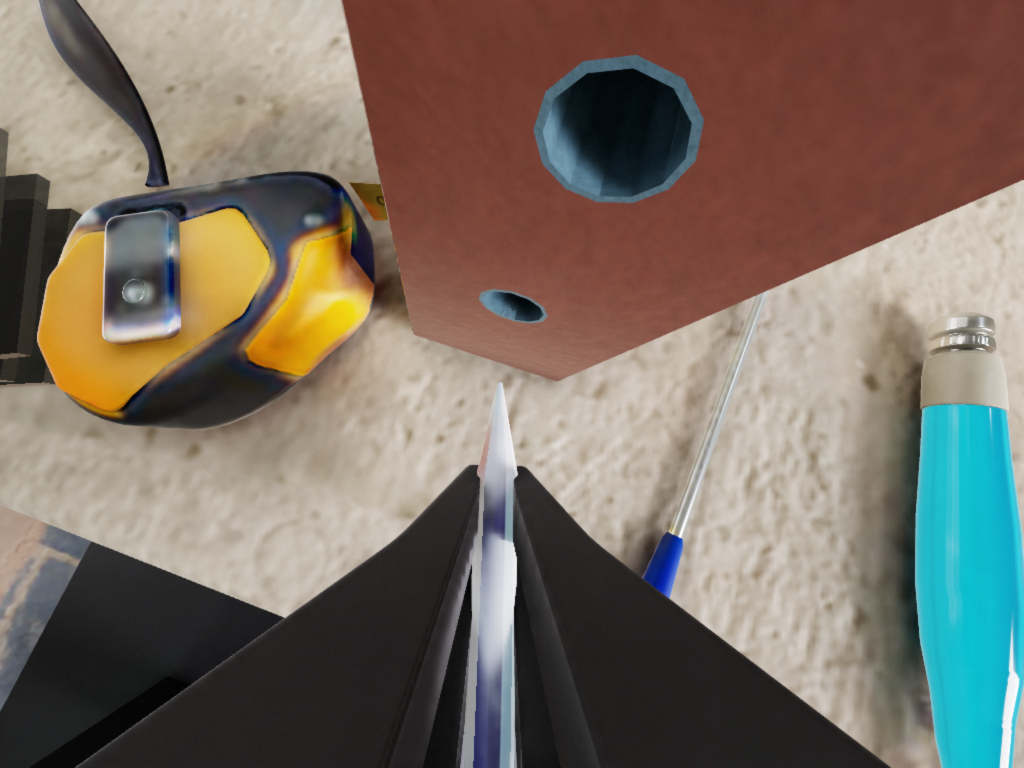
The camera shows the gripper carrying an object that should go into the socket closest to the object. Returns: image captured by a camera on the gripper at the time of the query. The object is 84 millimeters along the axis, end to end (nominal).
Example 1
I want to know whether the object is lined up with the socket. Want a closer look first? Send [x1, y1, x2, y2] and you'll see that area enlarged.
[320, 240, 660, 580]
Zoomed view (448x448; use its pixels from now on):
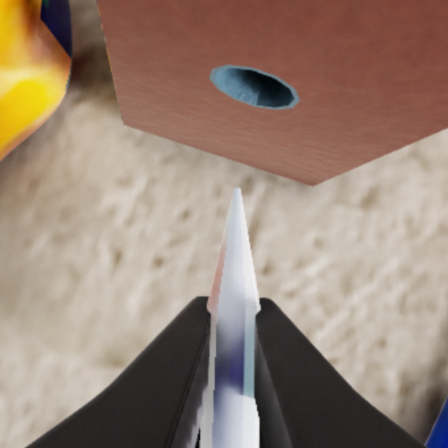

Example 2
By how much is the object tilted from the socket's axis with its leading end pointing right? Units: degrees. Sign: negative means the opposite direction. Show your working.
Leading end at (237, 188)
30 mm back along its center line: (230, 405)
If it were straight, that would be at (177, 392)
The difference has a component of 52.4 px right
At about 7.37 px/mm, that's 52.4 / 7.37 = 7.1 mm
Its tail end leans asin(7.1 / 30) = 14° that way, so its leading end points left
Answer: -14

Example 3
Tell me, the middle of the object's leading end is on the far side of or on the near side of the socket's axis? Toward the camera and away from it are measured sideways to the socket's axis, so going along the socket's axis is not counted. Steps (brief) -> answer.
Leading end at (237, 188), socket at (254, 89)
Gap along the axis ≈ 15.4 mm
Pushed straight in, it lands at (264, 95)
Its miss has a component of 3.7 px to the far side
Scale that way ≈ 2.47 px/mm
Offset = 3.7 / 2.47 = 1.5 mm
Answer: far side

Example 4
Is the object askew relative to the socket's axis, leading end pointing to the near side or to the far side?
far side
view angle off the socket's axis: 68°
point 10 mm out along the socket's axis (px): (236, 149)
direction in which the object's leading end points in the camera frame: [0.02, -0.95, 0.31]
